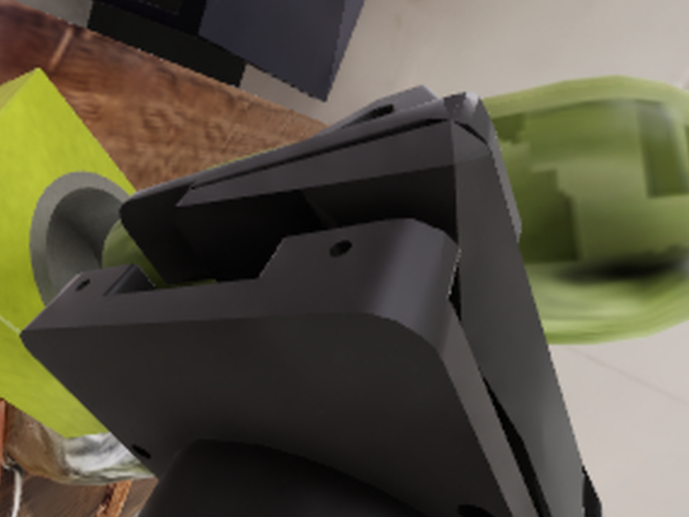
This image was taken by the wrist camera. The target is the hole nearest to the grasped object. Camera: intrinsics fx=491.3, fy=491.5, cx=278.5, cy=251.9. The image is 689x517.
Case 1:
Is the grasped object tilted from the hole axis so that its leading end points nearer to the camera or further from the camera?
Further
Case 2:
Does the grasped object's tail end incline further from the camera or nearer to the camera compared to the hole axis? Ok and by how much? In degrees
17° nearer
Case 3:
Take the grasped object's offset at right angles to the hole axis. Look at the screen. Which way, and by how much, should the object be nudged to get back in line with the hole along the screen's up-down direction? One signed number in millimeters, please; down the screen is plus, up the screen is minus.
-4 mm
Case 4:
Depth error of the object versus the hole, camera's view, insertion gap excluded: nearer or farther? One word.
farther
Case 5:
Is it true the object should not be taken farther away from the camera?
Yes
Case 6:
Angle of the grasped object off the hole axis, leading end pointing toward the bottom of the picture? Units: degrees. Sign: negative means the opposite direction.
-5
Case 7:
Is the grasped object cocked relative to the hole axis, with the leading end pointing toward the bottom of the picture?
No
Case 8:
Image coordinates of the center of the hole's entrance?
(109, 264)
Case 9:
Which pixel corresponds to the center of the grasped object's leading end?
(147, 264)
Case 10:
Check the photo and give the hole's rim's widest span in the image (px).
162
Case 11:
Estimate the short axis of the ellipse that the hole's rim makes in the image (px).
105
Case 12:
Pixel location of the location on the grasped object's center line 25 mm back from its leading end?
(189, 259)
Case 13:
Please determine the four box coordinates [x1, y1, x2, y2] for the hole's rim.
[46, 187, 157, 344]
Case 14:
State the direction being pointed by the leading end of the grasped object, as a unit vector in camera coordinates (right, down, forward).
[-0.81, 0.09, 0.58]
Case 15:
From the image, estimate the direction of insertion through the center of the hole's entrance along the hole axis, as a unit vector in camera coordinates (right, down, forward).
[-0.92, 0.23, 0.33]
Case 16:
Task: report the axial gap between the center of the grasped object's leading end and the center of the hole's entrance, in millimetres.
8
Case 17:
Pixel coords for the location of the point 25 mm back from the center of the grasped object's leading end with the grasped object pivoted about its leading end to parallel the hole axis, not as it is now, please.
(198, 250)
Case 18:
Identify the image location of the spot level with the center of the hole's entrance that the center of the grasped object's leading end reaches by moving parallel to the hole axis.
(130, 268)
